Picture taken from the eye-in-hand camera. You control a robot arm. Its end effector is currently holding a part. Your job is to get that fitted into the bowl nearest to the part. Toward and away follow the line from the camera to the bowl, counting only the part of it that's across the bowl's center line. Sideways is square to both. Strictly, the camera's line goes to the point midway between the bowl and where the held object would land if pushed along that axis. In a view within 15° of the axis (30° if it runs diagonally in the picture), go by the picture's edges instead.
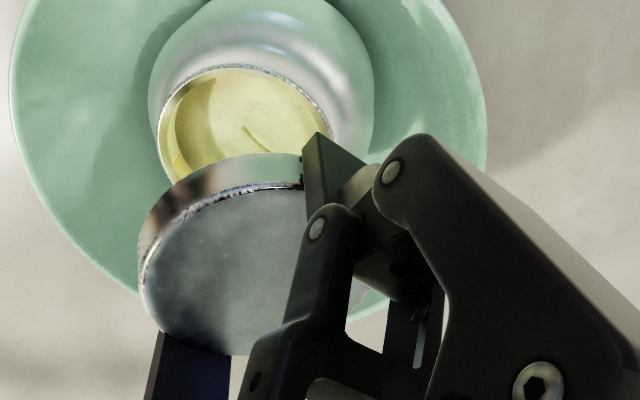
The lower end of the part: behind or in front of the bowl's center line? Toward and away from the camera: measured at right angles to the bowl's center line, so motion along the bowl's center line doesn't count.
behind
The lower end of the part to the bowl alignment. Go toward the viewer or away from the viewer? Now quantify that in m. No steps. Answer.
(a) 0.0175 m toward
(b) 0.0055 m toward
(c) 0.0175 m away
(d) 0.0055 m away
b
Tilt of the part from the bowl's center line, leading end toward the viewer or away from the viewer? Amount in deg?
0 degrees
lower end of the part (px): (257, 246)
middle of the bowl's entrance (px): (242, 159)
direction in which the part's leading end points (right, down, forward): [-0.24, -0.62, 0.75]
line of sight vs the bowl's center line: 30 degrees
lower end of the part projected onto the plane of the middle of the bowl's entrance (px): (276, 188)
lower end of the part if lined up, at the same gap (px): (216, 213)
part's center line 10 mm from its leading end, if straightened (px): (249, 268)
